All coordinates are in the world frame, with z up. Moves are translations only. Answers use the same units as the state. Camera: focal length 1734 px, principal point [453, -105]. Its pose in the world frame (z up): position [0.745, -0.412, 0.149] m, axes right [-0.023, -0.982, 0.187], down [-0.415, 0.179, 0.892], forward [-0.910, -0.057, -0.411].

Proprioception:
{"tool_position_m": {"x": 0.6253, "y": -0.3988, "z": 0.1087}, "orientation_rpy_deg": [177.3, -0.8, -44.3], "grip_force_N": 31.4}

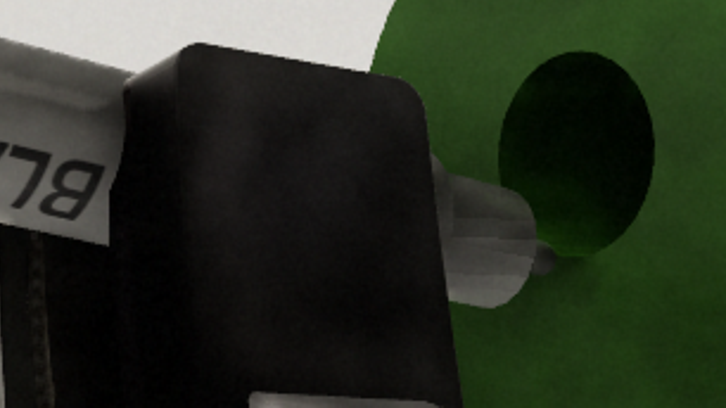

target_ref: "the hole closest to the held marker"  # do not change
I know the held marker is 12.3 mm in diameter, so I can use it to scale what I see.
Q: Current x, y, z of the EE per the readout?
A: {"x": 0.6253, "y": -0.3988, "z": 0.1087}
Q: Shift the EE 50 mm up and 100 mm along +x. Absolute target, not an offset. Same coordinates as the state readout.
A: {"x": 0.7253, "y": -0.3988, "z": 0.1587}
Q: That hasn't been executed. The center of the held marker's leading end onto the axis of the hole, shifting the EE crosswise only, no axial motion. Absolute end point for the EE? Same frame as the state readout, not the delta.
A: {"x": 0.6281, "y": -0.4018, "z": 0.1006}
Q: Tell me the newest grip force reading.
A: 31.4 N
